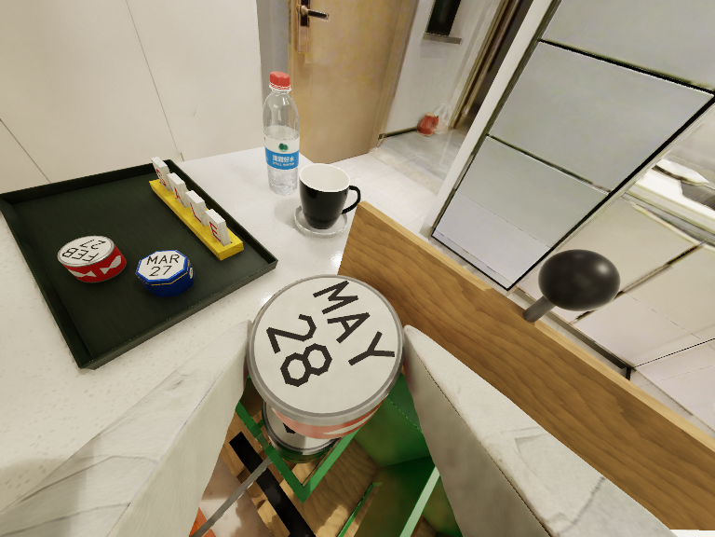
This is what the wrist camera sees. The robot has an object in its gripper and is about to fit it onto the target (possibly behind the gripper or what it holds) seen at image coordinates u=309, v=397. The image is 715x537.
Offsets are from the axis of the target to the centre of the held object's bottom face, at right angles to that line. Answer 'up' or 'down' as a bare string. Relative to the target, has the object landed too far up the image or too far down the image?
up
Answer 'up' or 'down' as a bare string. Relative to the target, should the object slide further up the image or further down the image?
down
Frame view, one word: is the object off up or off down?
up
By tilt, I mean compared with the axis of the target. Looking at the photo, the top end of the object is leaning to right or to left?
left
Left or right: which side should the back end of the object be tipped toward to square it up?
Right
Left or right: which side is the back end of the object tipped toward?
Left
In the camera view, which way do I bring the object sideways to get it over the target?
To the left
